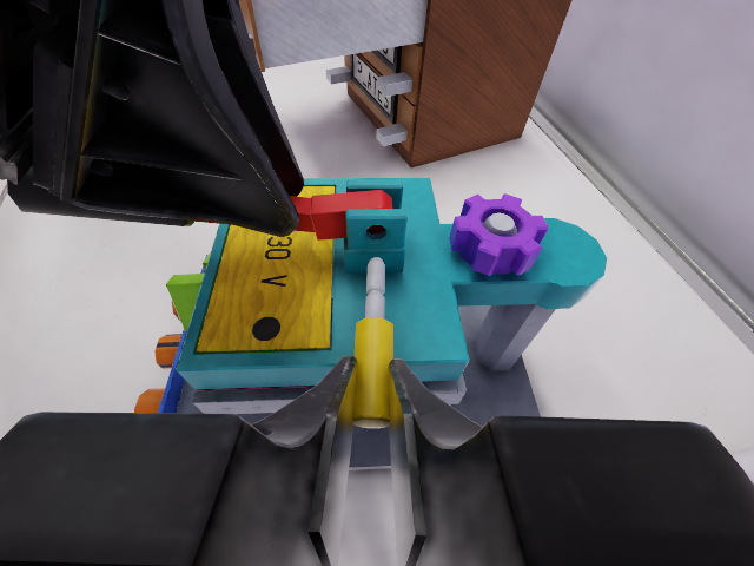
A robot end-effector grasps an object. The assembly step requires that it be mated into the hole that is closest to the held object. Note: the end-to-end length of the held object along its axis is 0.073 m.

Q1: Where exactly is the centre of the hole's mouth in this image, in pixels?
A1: (376, 234)
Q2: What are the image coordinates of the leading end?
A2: (376, 260)
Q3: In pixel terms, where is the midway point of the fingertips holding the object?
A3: (373, 354)
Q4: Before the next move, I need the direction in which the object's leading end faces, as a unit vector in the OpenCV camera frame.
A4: [0.02, -0.83, 0.56]
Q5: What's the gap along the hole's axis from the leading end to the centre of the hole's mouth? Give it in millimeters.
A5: 12.0 mm
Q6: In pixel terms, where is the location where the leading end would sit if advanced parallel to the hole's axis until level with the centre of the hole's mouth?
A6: (375, 241)
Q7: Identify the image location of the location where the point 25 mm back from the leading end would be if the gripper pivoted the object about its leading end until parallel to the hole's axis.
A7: (378, 305)
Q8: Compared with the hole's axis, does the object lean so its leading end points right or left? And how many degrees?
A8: 3° right
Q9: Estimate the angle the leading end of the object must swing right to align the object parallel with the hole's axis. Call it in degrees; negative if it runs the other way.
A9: -3
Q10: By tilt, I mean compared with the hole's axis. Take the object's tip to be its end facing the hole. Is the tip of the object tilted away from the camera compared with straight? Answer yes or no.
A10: no
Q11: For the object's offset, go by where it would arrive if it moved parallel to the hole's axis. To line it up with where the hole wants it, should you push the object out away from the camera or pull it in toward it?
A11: Pull in
